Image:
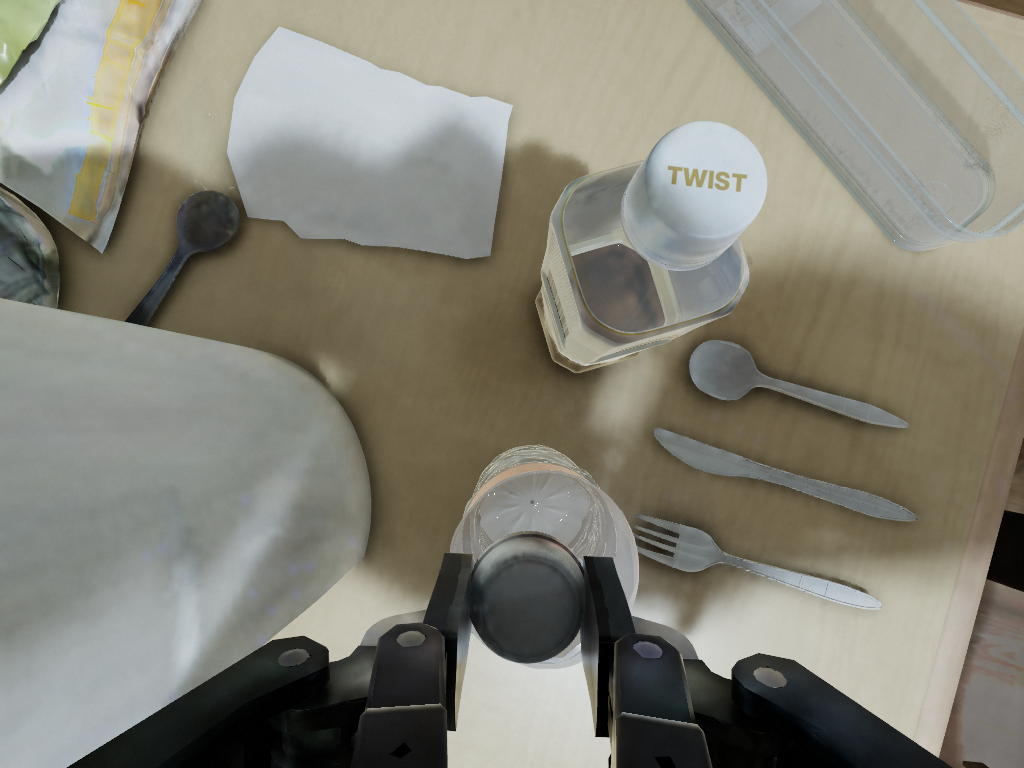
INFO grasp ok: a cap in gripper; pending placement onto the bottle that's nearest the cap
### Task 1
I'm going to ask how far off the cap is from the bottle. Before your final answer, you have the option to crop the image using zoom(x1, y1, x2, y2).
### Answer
zoom(370, 450, 680, 760)
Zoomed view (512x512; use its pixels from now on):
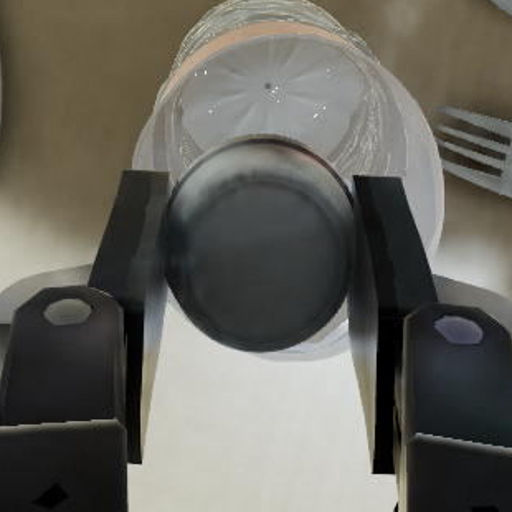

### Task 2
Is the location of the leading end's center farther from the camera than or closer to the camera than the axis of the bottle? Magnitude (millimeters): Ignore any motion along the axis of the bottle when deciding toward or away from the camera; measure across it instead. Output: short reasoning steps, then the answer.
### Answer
Leading end at (259, 233), bottle at (297, 276)
Gap along the axis ≈ 8.7 mm
Pushed straight on, it lands at (258, 216)
Its miss has a component of 64.2 px closer to the camera
Scale that way ≈ 6.41 px/mm
Offset = 64.2 / 6.41 = 10.0 mm
So: 10.0 mm closer

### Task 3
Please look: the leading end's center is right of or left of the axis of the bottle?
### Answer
Left

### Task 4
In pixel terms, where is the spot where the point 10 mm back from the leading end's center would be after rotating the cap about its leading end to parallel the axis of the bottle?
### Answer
(261, 256)

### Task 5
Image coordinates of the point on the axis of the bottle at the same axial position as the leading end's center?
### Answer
(300, 297)
